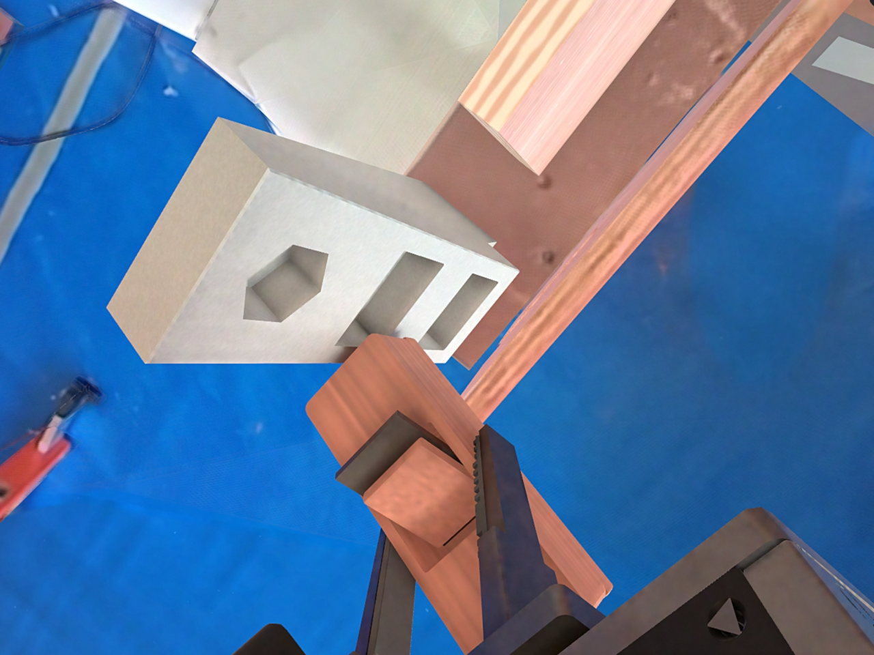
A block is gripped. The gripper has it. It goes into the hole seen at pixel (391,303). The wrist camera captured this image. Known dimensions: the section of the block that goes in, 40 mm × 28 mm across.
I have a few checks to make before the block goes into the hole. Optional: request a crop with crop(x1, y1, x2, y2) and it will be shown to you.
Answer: crop(170, 215, 610, 655)
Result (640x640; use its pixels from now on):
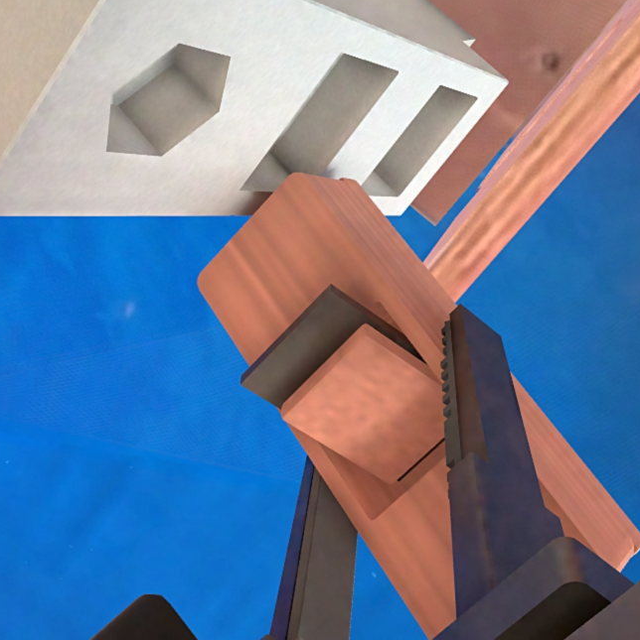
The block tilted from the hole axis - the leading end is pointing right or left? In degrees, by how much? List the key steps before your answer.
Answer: Leading end at (277, 227)
50 mm back along its center line: (393, 386)
If it were straight, that would be at (408, 374)
The difference has a component of 18.7 px left
At about 4.37 px/mm, that's 18.7 / 4.37 = 4.3 mm
Its tail end leans asin(4.3 / 50) = 5° that way, so its leading end points right
Final answer: 5° right
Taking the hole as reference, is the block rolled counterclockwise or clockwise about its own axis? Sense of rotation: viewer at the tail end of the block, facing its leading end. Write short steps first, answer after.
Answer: Across its leading end, its midline runs from (228, 280) to (328, 172)
Matched to the hole, that would run from (230, 280) to (326, 172)
So it's rolled about 3° clockwise
Final answer: Clockwise
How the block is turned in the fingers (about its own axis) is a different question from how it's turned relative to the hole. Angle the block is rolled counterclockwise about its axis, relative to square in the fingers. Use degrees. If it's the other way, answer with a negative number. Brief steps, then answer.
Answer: Across its leading end, its midline runs from (228, 280) to (328, 172)
Square in the fingers, that would run from (229, 280) to (327, 172)
So it's rolled about 1° clockwise
Final answer: -1
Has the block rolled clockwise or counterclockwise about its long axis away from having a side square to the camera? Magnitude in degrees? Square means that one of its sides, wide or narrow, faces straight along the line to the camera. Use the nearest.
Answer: 26° counterclockwise
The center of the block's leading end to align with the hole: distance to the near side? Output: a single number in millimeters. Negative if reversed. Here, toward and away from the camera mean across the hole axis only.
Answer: 15.4
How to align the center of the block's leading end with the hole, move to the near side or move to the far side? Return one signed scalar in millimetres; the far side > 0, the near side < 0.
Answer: -15.4
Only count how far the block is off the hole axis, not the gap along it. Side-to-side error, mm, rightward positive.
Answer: -24.8 mm
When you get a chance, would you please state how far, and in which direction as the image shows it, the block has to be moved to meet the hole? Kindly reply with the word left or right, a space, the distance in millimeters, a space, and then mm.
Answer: right 24.8 mm
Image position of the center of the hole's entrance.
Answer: (322, 128)
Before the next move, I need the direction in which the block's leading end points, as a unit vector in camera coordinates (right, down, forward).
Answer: [-0.59, -0.70, 0.40]
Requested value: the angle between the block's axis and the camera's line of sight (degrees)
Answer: 65
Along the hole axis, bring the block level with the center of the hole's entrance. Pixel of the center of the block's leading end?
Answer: (267, 216)
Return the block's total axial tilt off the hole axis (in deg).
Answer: 5
